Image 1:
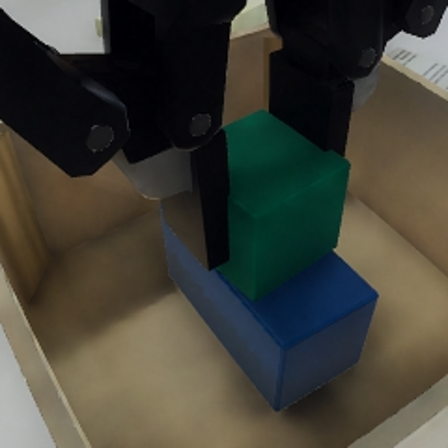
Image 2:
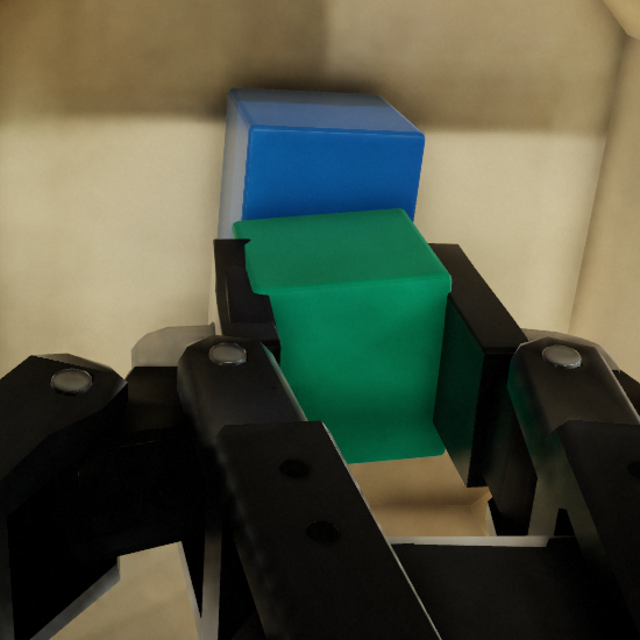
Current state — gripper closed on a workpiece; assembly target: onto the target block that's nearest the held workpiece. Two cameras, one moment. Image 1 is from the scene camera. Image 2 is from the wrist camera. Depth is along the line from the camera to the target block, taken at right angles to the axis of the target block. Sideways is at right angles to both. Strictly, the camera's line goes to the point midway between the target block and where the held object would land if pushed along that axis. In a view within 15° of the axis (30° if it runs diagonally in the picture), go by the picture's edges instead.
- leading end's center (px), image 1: x=258, y=240
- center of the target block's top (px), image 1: x=261, y=243
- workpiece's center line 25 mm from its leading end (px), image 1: x=259, y=164
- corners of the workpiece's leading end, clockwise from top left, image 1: x=178, y=235, x=261, y=187, x=339, y=246, x=254, y=304
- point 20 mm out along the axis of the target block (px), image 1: x=262, y=184
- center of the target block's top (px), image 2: x=320, y=300
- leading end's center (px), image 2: x=320, y=296
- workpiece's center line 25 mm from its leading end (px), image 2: x=349, y=367
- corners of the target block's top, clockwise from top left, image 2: x=248, y=125, x=428, y=133, x=384, y=453, x=222, y=450
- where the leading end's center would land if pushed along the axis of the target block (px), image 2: x=319, y=294
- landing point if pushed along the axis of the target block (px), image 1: x=258, y=242
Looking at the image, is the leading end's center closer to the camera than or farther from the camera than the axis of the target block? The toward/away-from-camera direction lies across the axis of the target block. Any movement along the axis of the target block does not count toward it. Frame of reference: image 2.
closer
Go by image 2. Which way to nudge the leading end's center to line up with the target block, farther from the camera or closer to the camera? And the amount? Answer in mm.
farther, 1 mm
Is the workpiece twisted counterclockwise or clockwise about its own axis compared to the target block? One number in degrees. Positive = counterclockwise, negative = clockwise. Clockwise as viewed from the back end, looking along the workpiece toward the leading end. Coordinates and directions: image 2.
7
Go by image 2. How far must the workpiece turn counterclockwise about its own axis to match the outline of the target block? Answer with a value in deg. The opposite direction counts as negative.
-7
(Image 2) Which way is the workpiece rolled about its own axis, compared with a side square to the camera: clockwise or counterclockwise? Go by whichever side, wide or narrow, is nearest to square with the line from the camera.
clockwise
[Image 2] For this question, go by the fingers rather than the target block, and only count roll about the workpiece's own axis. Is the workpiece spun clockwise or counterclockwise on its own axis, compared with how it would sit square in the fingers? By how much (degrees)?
counterclockwise, 5 degrees
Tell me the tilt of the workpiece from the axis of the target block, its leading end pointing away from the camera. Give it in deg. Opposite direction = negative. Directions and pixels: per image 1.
0
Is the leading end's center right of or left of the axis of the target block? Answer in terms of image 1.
left
